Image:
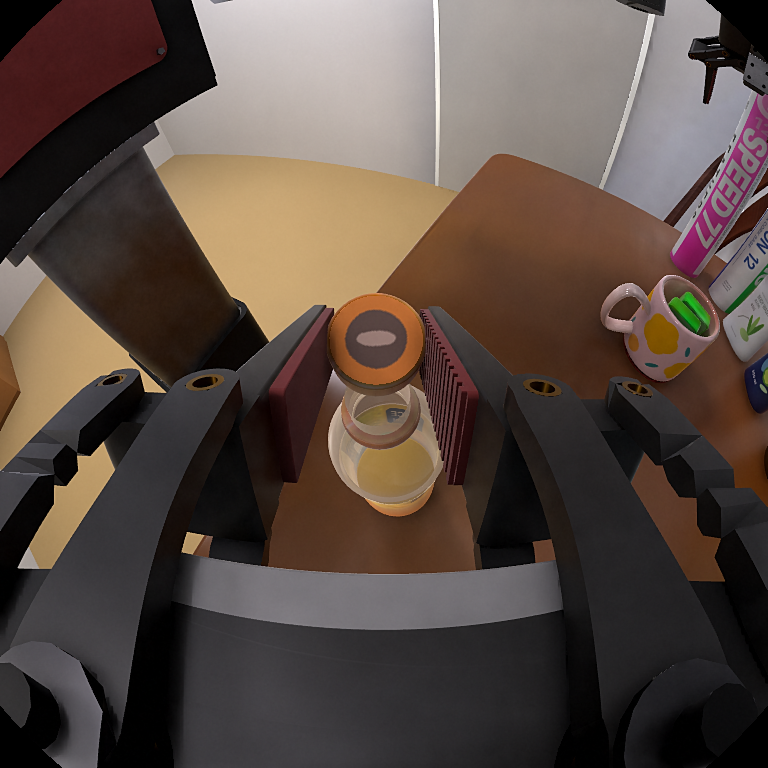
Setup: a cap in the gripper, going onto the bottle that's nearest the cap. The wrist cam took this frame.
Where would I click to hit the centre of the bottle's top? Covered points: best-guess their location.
(379, 405)

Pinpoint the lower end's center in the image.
(376, 350)

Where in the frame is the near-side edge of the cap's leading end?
(385, 395)

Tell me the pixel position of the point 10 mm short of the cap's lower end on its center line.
(376, 341)

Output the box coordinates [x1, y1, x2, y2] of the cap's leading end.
[330, 307, 422, 396]

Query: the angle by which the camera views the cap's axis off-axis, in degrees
16°

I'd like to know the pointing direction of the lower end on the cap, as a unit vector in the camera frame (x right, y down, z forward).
[-0.02, 0.17, 0.98]

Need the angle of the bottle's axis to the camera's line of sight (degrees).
23°

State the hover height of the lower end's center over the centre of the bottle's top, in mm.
32.6 mm

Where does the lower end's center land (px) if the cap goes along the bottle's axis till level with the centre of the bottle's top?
(383, 389)

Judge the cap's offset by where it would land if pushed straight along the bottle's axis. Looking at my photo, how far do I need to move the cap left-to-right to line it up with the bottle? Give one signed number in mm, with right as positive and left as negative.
-3.0 mm

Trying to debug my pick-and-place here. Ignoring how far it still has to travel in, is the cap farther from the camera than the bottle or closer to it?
Farther

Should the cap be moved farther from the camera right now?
No

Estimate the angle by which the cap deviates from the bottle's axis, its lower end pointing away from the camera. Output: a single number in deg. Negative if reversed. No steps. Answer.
17

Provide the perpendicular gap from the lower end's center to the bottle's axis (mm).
7.5 mm
